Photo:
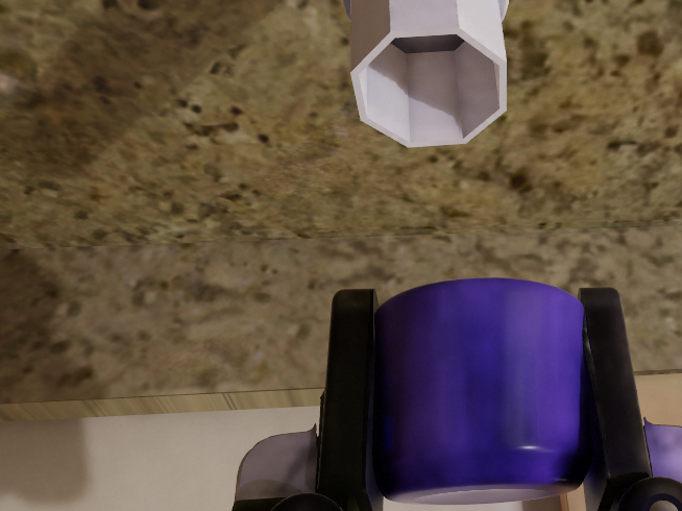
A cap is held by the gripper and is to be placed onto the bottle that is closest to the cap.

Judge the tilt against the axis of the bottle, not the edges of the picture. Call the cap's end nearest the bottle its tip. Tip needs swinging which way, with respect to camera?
Away from the camera.
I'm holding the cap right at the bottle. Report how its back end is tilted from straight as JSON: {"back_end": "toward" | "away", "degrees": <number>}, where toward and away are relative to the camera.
{"back_end": "away", "degrees": 13}
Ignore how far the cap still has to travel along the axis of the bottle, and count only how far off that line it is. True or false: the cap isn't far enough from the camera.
False
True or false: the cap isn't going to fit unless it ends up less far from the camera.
True
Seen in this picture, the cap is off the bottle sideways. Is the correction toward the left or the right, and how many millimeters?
Toward the left, 5.4 mm
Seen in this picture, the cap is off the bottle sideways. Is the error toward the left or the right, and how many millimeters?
Toward the right, 5.4 mm
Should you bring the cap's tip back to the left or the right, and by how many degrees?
The left, 2°
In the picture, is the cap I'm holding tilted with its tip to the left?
No
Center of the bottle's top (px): (431, 92)
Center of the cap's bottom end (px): (479, 311)
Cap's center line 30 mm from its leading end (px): (486, 487)
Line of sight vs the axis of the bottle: 43°
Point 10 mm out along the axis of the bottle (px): (434, 130)
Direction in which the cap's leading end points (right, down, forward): [-0.05, -0.96, 0.28]
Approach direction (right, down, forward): [-0.10, -0.86, 0.49]
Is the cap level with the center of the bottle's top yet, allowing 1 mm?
No
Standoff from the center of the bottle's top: 46.6 mm
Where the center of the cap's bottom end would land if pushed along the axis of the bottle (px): (461, 115)
